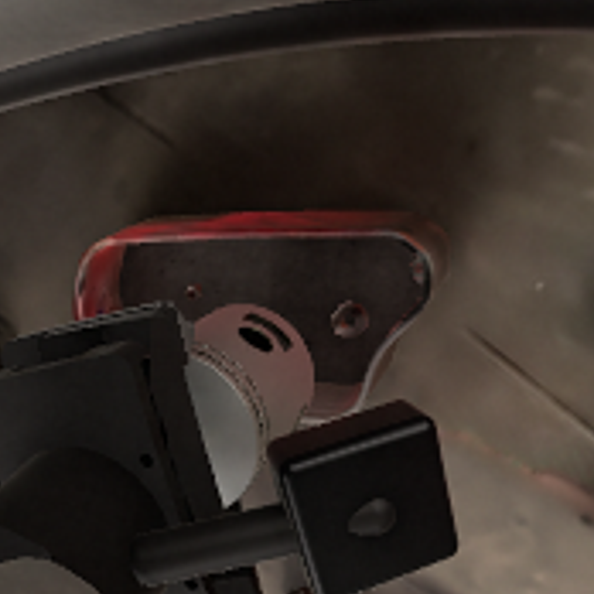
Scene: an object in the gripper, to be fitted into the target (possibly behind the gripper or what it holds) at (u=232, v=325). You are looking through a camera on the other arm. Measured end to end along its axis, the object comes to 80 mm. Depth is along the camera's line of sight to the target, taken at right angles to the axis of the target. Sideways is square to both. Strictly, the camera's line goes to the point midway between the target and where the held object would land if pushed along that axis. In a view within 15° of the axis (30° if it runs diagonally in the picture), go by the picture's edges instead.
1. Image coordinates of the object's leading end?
(247, 374)
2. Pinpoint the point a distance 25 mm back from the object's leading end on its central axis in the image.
(226, 392)
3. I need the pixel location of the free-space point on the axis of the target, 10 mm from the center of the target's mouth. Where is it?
(223, 332)
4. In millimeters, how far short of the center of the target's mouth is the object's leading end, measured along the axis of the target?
Hard to tell from this far: about 0 to 29 mm. A closer look would help.
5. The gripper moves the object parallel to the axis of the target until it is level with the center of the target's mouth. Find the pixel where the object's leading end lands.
(249, 372)
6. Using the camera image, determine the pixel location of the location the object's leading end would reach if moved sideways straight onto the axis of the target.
(229, 327)
